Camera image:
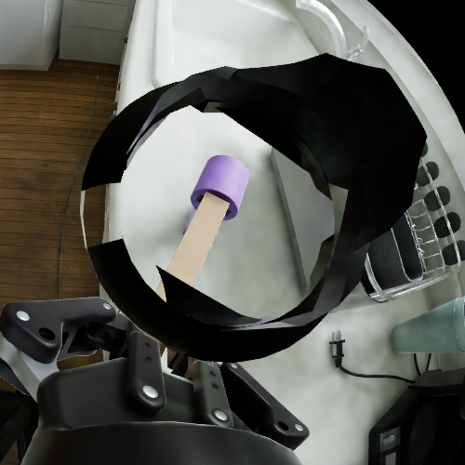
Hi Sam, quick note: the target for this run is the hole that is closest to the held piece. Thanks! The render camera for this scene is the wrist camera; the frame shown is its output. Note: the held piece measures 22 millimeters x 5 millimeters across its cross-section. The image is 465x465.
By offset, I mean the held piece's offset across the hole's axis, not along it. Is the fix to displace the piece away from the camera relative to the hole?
Yes
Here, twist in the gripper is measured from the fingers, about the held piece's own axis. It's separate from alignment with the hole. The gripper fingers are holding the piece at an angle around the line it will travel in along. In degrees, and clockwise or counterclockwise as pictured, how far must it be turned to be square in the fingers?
10 degrees, clockwise
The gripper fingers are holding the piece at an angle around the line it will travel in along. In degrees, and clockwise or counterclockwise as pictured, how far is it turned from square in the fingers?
10 degrees, counterclockwise
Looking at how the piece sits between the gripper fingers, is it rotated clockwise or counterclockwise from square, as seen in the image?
Counterclockwise
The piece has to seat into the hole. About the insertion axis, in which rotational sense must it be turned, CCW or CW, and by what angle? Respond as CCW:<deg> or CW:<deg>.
CW:9
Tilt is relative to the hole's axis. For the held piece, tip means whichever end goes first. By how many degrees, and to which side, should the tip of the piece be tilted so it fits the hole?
3° to the left
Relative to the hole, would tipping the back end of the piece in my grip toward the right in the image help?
Yes
